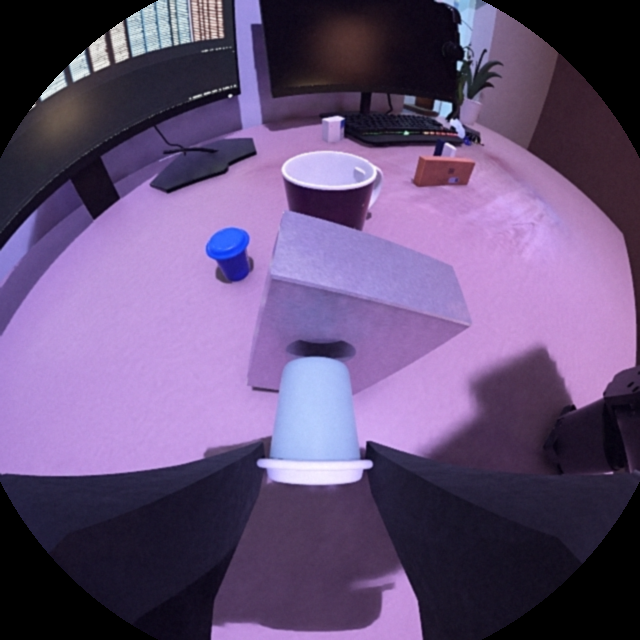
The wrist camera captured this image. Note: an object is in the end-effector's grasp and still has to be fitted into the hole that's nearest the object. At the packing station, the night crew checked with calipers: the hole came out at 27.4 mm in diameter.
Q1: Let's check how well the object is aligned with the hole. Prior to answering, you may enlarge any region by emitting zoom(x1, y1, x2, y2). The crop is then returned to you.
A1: zoom(220, 320, 440, 540)
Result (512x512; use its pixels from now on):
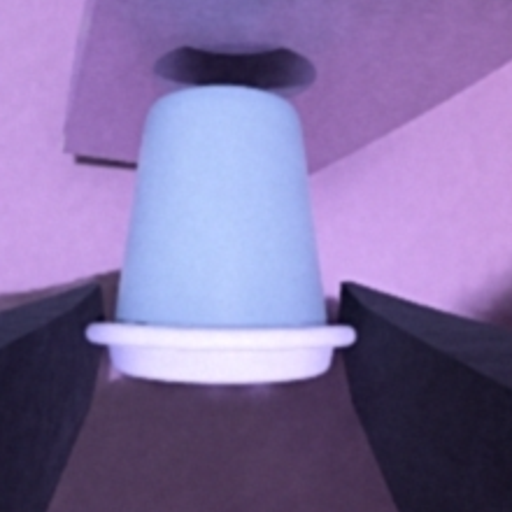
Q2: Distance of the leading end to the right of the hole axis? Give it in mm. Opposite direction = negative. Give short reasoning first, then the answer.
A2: Leading end at (223, 113), hole at (234, 77)
Gap along the axis ≈ 6.3 mm
Pushed straight in, it lands at (224, 77)
Its miss has a component of 10.2 px to the left
Scale that way ≈ 5.97 px/mm
Offset = 10.2 / 5.97 = 1.7 mm
So: -1.7
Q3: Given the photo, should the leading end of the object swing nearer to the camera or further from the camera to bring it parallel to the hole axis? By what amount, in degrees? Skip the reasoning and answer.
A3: nearer, 2°
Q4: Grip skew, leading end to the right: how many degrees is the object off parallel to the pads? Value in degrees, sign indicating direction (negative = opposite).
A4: 1
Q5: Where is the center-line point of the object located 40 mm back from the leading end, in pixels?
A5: (220, 364)
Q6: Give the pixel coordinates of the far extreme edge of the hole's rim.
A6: (233, 105)
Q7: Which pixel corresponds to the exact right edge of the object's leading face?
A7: (297, 113)
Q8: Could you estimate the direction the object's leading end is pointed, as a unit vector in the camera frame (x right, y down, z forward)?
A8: [0.00, -0.84, 0.55]
